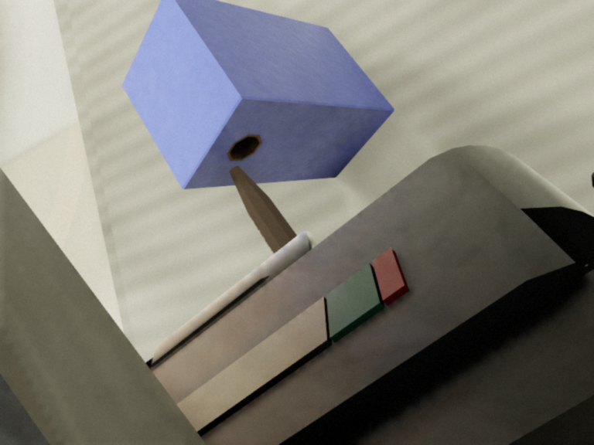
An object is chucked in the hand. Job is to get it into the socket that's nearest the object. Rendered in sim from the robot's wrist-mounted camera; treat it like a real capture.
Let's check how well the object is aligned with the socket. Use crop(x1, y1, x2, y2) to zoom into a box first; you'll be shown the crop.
crop(160, 80, 340, 260)
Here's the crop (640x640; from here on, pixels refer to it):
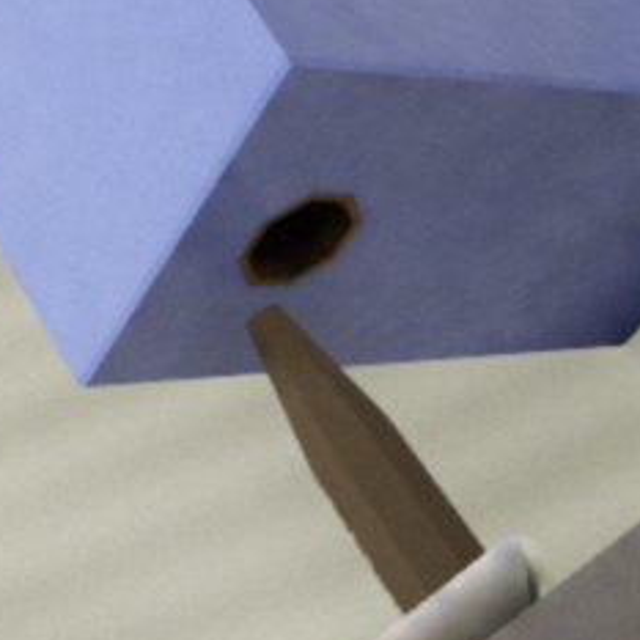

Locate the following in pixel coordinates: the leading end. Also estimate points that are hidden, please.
(260, 314)

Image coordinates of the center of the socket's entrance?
(300, 240)

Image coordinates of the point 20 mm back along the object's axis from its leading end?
(412, 538)

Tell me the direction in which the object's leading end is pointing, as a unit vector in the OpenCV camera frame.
[-0.55, -0.80, 0.24]

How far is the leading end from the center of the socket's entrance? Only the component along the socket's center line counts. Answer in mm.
3 mm

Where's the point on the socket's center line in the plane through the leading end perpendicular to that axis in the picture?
(320, 271)

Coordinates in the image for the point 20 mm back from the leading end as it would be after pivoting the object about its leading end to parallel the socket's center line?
(400, 533)

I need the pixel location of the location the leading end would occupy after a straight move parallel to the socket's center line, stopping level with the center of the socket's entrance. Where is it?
(240, 283)

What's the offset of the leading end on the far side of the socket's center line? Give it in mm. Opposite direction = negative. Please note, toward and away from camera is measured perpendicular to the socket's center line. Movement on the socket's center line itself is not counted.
1

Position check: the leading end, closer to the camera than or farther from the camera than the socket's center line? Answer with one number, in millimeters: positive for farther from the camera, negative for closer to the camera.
1

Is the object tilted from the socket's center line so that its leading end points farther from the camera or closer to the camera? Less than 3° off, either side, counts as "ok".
closer

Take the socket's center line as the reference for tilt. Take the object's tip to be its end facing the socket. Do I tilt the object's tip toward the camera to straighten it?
No.

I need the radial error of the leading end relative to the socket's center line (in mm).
5 mm
